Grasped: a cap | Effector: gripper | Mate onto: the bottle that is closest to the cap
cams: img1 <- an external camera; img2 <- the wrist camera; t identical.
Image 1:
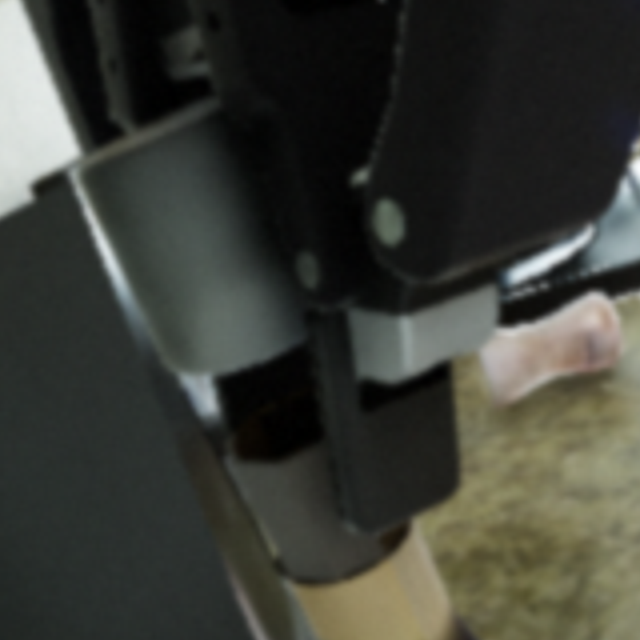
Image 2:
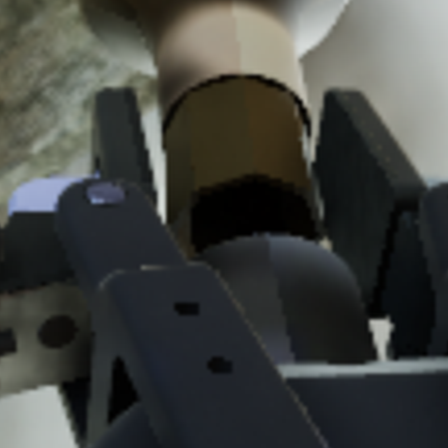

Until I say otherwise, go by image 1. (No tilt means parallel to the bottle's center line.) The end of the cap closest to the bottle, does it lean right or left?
It leans left.

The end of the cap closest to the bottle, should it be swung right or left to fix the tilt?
It should be swung right.

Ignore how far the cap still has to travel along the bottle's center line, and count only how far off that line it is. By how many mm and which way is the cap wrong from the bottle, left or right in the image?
1.0 mm right

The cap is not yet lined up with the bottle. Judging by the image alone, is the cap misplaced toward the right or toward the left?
Toward the right

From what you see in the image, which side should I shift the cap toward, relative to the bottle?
The left

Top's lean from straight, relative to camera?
2.6° toward the camera.

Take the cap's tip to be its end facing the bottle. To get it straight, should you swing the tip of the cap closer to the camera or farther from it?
closer

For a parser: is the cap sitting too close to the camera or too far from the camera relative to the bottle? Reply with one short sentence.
It is too far from the camera.
